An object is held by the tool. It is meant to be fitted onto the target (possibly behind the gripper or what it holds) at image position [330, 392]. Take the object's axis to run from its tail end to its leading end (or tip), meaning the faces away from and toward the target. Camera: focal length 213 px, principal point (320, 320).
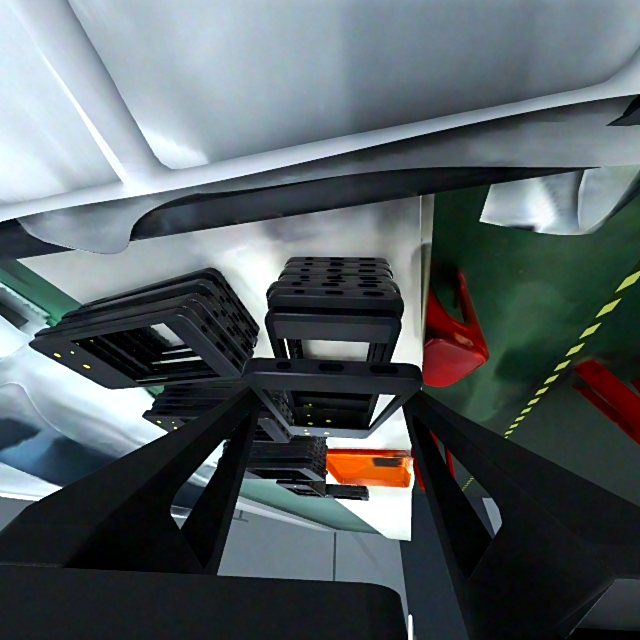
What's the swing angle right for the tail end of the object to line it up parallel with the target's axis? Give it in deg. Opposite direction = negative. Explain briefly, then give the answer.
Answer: Leading end at (329, 409)
10 mm back along its center line: (329, 424)
If it were straight, that would be at (328, 424)
The difference has a component of 0.5 px right
At about 1.47 px/mm, that's 0.5 / 1.47 = 0.3 mm
Its tail end leans asin(0.3 / 10) = 2° that way, so its leading end points left
So: -2
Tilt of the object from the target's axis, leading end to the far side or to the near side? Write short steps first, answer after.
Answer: Leading end at (329, 409)
10 mm back along its center line: (329, 424)
If it were straight, that would be at (328, 424)
The difference has a component of 1.0 px to the far side
At about 0.57 px/mm, that's 1.0 / 0.57 = 1.8 mm
Its tail end leans asin(1.8 / 10) = 10° that way, so its leading end points to the near side
So: near side
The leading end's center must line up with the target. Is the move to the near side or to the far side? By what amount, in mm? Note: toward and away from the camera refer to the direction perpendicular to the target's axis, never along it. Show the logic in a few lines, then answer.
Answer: Leading end at (329, 409), target at (330, 392)
Gap along the axis ≈ 15.9 mm
Pushed straight on, it lands at (330, 389)
Its miss has a component of 3.3 px to the near side
Scale that way ≈ 0.64 px/mm
Offset = 3.3 / 0.64 = 5.2 mm
So: far side, 5.2 mm
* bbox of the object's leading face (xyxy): [240, 355, 426, 431]
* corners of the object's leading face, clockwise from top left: (240, 355), (426, 363), (366, 431), (292, 427)
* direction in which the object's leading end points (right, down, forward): [0.05, -0.81, 0.59]
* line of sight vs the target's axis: 62°
